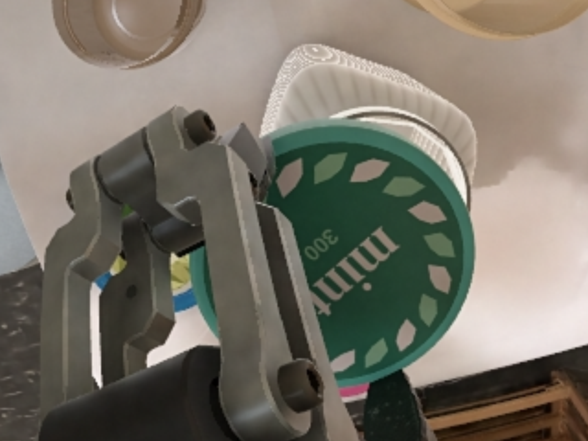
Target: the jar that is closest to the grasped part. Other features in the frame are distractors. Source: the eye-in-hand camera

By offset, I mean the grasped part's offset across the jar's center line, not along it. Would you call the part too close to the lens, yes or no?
Yes
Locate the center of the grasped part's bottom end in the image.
(332, 255)
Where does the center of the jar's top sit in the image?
(376, 209)
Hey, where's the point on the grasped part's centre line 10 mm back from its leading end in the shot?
(335, 269)
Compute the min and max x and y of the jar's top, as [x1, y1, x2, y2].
[276, 111, 472, 295]
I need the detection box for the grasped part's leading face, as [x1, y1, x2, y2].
[193, 118, 465, 369]
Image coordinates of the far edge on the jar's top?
(399, 292)
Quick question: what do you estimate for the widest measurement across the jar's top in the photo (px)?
197 px
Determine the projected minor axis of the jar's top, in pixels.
182 px
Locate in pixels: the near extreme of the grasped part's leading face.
(290, 124)
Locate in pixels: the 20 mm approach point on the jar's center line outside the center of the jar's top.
(383, 227)
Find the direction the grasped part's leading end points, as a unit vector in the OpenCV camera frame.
[-0.10, -0.27, 0.96]
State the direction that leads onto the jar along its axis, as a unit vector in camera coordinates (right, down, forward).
[-0.08, -0.30, 0.95]
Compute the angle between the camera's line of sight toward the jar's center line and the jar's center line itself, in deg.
22 degrees
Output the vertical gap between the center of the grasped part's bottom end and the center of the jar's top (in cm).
6.17 cm
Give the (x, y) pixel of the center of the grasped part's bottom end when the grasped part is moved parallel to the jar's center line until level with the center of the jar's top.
(322, 193)
